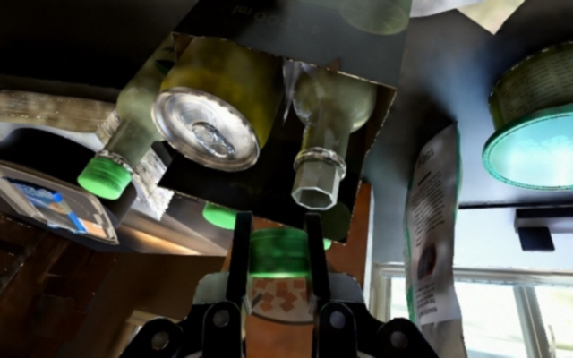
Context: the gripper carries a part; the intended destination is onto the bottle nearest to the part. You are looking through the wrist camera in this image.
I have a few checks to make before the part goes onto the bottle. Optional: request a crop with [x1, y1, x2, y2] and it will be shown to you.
[220, 180, 390, 350]
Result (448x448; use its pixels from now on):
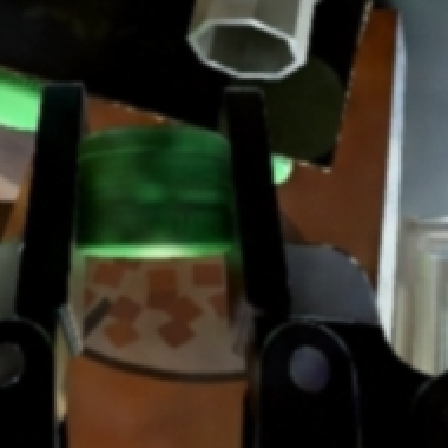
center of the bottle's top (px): (245, 50)
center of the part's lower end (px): (153, 140)
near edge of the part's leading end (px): (157, 122)
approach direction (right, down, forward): [0.22, -0.82, 0.53]
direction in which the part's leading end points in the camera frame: [-0.01, -0.92, 0.39]
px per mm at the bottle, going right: 5.8
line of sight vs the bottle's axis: 61°
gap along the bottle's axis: 19.0 mm

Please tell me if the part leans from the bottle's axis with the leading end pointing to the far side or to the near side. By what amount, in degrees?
near side, 10°

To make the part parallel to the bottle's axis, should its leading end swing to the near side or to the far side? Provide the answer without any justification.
far side

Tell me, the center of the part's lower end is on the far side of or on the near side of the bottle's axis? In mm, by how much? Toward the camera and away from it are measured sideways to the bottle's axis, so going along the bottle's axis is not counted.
far side, 2.1 mm

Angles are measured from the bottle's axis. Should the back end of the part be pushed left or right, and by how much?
Left, 14°

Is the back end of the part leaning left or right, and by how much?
Right, 14°
